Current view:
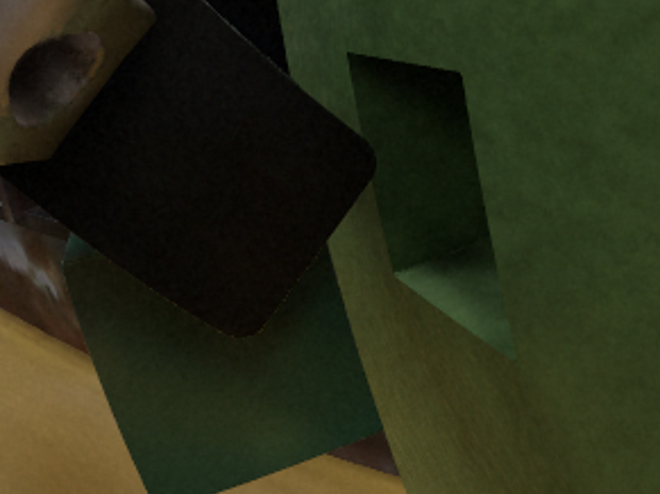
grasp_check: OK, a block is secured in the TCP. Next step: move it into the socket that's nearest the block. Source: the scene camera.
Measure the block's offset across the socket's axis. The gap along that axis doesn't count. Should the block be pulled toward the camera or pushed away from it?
pulled

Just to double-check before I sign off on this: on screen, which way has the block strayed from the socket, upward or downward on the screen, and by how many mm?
Downward, 6.2 mm
